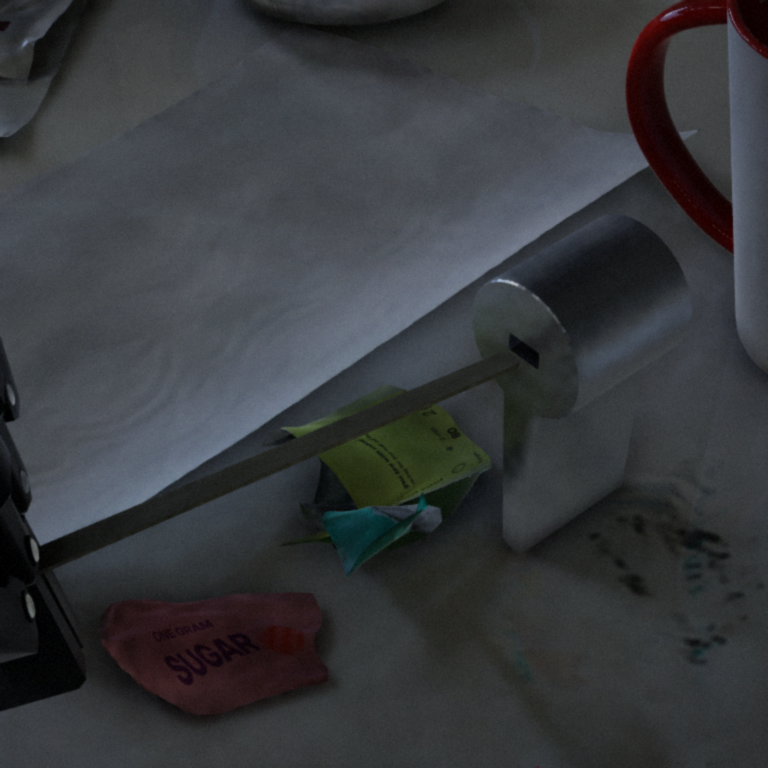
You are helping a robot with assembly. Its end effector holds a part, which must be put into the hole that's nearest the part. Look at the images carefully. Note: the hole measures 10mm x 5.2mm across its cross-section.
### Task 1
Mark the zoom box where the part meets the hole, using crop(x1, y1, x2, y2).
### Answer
crop(400, 290, 560, 450)
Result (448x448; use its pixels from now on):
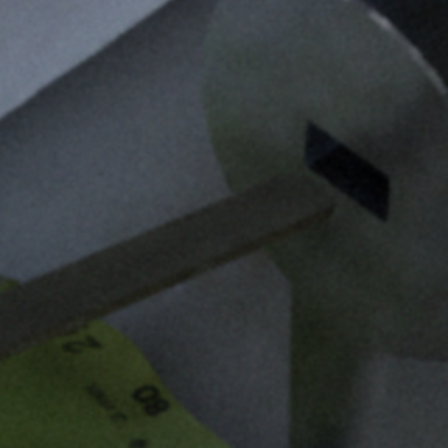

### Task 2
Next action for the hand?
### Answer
Tilt the part's back end 6 deg toward the bottom of the picture and 10 deg away from the viewer, pivoting on its leading end. Move the part 3.0 mm toward the viewer. Then guide it straight in.
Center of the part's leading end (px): [317, 191]
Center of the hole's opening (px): [346, 171]
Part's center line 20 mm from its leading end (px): [151, 261]
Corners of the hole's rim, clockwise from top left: [307, 118], [390, 178], [386, 224], [304, 164]
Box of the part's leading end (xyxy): [291, 167, 343, 214]
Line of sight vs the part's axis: 48 deg
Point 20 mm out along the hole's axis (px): [172, 278]
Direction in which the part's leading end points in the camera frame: [0.72, -0.30, 0.62]
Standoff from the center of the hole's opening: 1.6 mm
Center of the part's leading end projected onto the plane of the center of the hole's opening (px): [331, 182]
